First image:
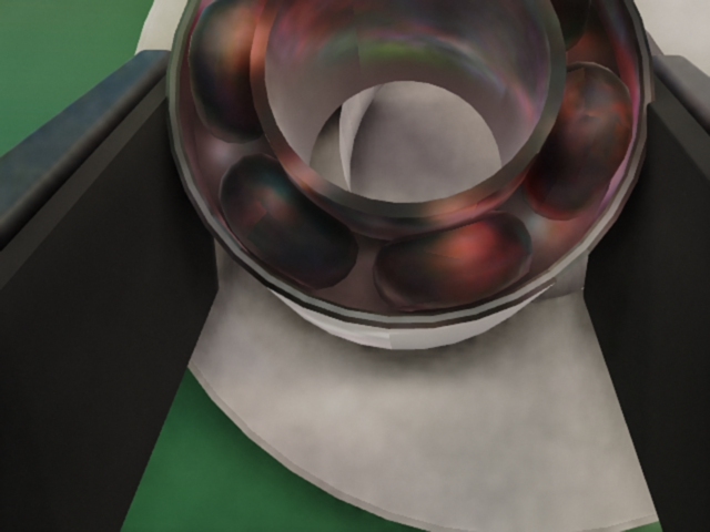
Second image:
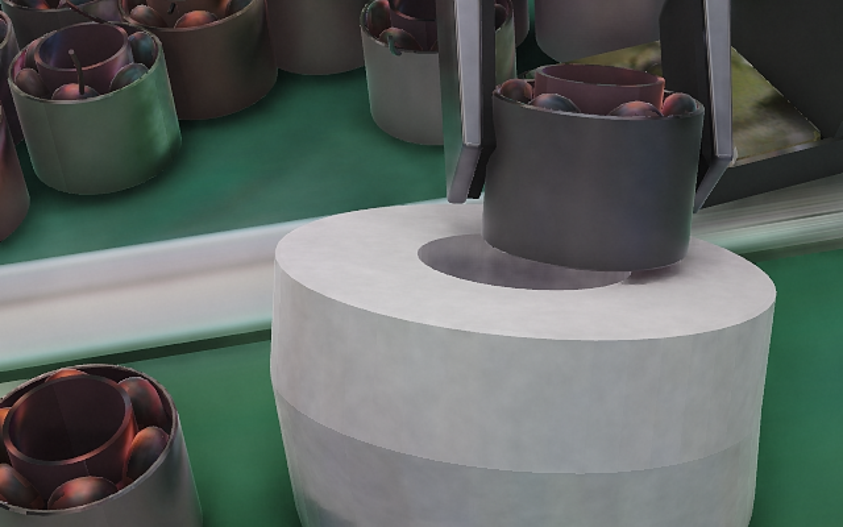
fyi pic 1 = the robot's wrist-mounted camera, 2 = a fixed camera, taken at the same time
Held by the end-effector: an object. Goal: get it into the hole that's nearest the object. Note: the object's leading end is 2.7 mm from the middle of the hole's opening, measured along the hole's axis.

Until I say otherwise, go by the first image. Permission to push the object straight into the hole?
Not yet. Shift the object 12.2 mm to the right and 9.8 mm further from the camera. Then guide it straight in.
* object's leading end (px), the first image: (404, 175)
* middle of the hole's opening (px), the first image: (510, 131)
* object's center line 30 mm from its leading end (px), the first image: (405, 92)
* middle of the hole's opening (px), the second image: (524, 260)
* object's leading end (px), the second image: (583, 242)
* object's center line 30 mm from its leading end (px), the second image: (596, 107)
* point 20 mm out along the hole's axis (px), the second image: (531, 168)
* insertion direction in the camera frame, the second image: [-0.06, 0.96, 0.26]
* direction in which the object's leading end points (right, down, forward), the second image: [-0.06, 0.96, 0.28]
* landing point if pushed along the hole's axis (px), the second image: (582, 254)
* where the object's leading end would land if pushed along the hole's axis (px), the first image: (404, 180)
